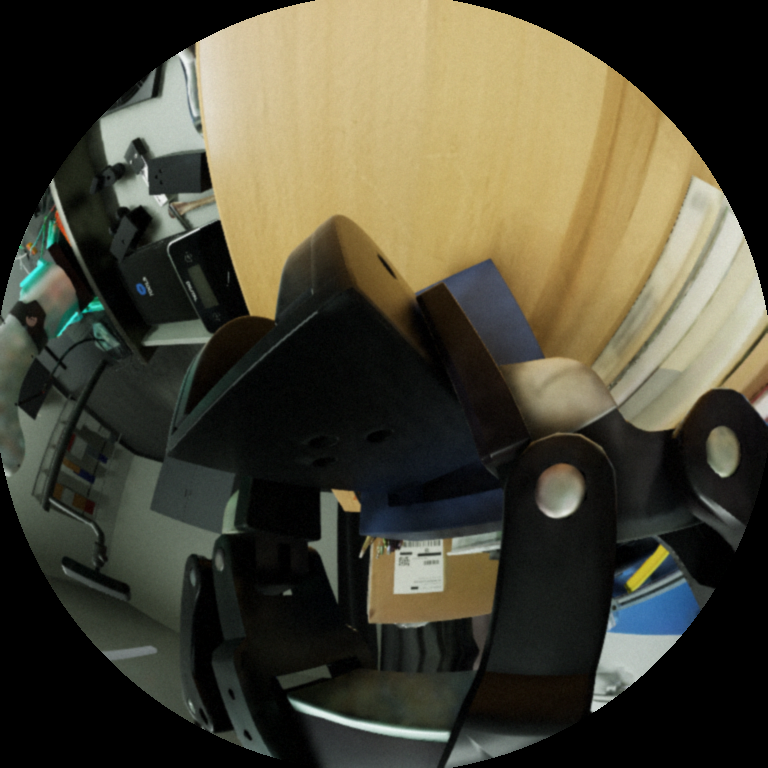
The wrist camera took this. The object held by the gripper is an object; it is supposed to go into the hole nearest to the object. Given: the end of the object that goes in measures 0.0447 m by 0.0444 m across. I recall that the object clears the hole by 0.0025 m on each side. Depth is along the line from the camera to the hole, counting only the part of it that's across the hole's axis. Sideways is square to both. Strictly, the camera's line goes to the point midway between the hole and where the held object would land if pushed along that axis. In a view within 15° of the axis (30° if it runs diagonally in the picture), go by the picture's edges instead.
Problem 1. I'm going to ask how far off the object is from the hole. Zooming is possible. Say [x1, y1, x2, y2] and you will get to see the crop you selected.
[220, 170, 620, 570]
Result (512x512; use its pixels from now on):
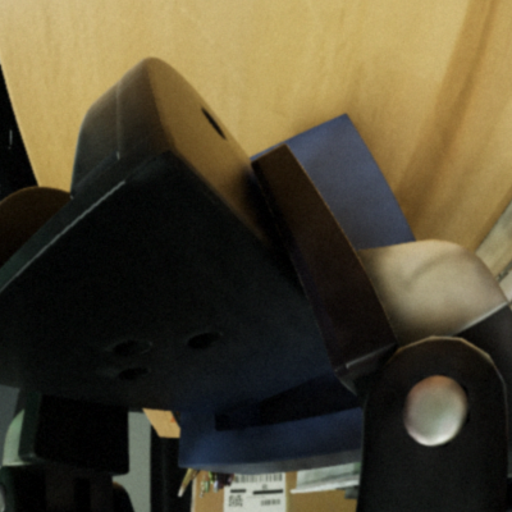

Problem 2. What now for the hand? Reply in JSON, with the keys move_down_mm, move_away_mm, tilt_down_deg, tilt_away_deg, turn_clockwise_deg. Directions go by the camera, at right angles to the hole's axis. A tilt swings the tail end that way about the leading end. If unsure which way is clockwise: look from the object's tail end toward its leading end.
{"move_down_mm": 0.5, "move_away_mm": -6.2, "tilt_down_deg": -4, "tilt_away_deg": 9, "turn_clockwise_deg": 11}

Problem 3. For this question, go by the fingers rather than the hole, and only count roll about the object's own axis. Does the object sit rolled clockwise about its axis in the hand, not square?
No
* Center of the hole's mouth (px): (284, 342)
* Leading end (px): (265, 322)
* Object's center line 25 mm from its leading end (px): (225, 295)
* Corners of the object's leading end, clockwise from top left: (192, 296), (302, 232), (362, 355), (223, 415)
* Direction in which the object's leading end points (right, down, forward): [0.53, 0.38, 0.76]
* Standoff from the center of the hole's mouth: 5.6 mm
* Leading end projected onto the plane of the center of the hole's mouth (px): (273, 329)
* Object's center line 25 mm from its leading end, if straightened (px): (221, 281)
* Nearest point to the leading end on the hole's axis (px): (277, 335)
